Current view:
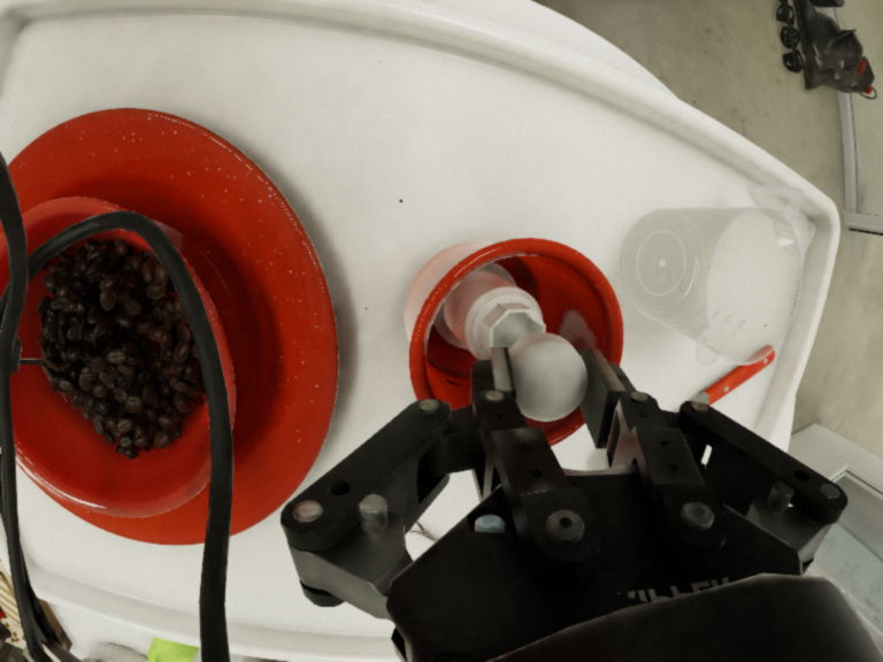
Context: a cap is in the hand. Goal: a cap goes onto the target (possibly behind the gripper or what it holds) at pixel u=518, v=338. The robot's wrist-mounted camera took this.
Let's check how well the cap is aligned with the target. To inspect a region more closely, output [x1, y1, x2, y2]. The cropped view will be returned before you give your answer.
[440, 280, 620, 460]
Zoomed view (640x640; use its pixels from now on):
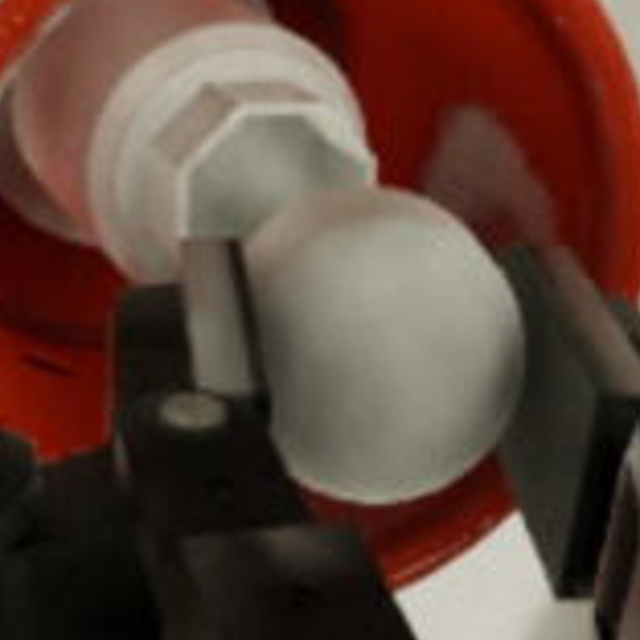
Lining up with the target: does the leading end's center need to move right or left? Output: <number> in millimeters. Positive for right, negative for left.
-3
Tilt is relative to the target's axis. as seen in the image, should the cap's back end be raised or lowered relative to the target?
it should be lowered.
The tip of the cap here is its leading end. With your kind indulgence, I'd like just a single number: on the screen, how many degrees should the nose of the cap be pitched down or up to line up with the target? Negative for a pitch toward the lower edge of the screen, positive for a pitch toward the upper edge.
+9°
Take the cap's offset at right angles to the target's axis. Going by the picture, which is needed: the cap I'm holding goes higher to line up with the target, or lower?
higher
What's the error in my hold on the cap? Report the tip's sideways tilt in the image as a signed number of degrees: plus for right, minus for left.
14°
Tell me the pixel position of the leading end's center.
(361, 333)
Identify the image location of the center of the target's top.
(279, 207)
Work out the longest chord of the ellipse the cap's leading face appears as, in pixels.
297 px
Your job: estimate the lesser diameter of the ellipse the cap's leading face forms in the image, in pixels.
282 px
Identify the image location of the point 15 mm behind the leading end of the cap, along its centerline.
(386, 365)
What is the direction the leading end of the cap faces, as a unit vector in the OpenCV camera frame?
[0.05, -0.11, 0.99]
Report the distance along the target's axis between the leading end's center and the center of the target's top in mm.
17 mm
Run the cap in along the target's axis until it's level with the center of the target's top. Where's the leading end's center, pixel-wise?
(303, 281)
